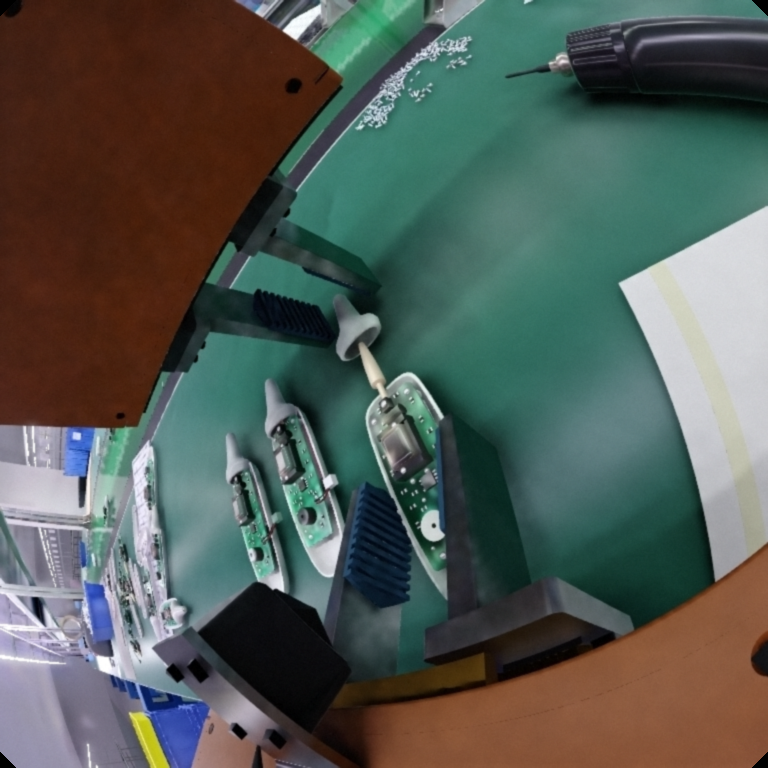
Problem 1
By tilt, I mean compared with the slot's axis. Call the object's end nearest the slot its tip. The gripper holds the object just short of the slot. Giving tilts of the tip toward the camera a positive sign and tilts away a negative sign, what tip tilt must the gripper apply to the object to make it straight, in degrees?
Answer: +4°
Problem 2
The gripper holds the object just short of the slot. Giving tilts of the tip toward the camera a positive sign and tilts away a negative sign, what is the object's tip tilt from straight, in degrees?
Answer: -4°
